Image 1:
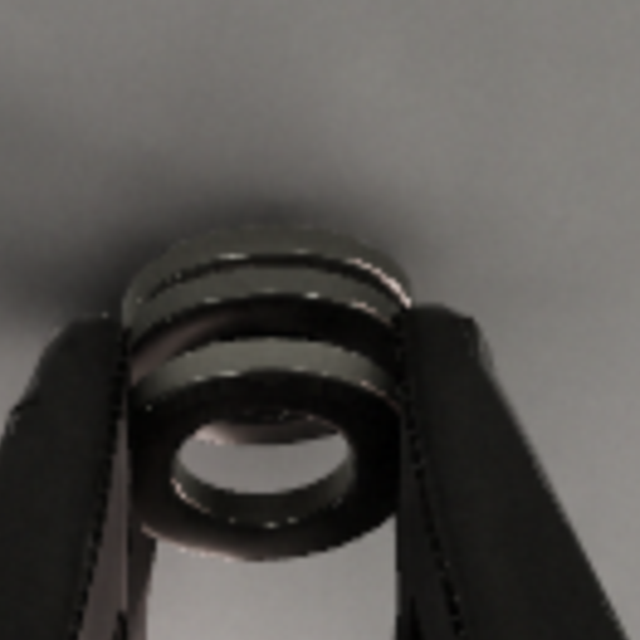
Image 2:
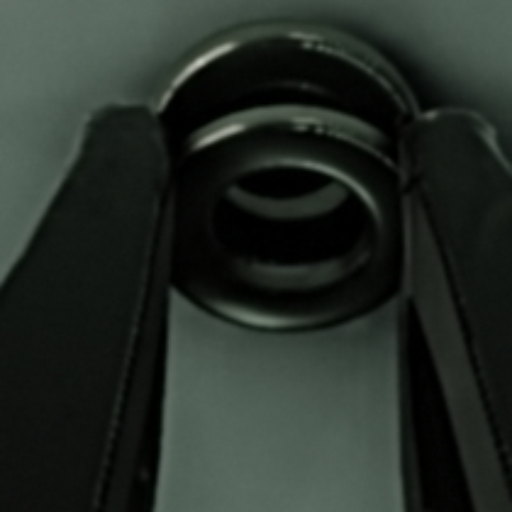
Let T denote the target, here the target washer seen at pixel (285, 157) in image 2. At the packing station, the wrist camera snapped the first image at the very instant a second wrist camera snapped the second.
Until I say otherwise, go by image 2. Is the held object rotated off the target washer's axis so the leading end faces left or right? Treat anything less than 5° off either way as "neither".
neither
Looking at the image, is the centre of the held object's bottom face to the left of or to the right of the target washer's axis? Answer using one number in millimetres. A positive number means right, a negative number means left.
0.2
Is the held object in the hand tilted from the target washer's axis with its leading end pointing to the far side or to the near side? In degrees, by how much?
Near side, 7°
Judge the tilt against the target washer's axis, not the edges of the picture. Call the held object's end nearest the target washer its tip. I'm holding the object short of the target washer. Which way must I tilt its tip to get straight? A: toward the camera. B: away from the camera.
B
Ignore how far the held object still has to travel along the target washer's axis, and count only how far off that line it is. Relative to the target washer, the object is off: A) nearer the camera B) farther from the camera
B
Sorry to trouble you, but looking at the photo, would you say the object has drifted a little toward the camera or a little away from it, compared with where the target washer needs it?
away
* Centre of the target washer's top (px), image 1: (266, 378)
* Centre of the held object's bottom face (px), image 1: (263, 438)
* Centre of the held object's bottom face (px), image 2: (288, 214)
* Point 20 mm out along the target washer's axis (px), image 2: (286, 328)
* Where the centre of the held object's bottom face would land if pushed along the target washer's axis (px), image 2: (288, 179)
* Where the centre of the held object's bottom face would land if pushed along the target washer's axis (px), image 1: (261, 363)
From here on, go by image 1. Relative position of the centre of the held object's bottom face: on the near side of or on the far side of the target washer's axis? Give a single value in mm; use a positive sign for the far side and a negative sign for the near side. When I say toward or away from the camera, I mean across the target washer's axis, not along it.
-1.9
